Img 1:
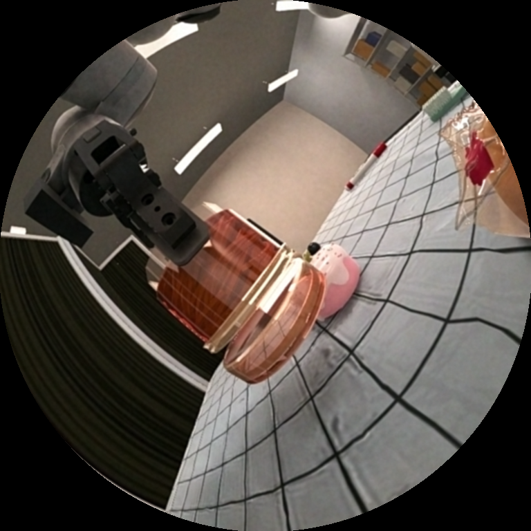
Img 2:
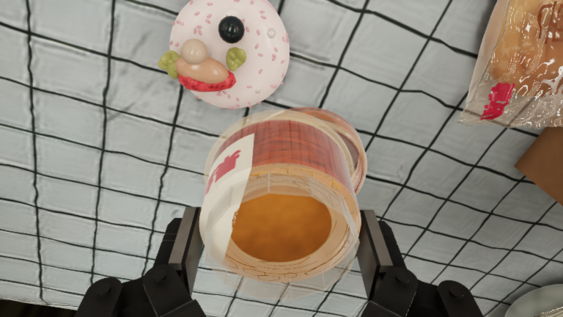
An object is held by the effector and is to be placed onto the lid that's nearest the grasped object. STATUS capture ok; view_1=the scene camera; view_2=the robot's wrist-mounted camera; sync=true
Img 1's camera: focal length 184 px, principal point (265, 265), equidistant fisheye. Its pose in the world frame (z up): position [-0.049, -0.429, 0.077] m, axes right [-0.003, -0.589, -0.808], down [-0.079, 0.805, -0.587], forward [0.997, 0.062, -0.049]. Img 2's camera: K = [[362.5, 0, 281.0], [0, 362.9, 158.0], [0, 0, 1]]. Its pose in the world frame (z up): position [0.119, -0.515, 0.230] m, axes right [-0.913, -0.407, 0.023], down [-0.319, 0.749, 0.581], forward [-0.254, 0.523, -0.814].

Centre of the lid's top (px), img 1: (259, 310)
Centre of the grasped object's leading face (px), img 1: (252, 301)
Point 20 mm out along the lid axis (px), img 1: (229, 289)
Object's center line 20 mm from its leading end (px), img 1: (227, 282)
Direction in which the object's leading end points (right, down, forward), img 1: [0.78, 0.62, 0.03]
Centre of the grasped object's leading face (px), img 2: (279, 174)
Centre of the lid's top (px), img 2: (304, 175)
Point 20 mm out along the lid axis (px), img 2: (307, 197)
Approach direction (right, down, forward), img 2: [-0.02, -0.58, 0.81]
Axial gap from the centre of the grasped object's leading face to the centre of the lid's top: 4.4 mm
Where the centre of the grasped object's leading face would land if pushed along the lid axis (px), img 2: (279, 169)
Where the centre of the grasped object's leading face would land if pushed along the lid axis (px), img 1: (257, 305)
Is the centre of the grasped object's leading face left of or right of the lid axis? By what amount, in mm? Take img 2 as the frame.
14.8 mm left
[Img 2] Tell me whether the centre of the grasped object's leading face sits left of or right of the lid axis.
Left
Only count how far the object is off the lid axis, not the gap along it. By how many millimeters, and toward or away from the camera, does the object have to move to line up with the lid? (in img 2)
5.5 mm away from the camera.
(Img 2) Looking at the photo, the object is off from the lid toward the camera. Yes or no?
Yes
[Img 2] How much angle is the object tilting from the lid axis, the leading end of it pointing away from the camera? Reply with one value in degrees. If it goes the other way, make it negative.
2.7
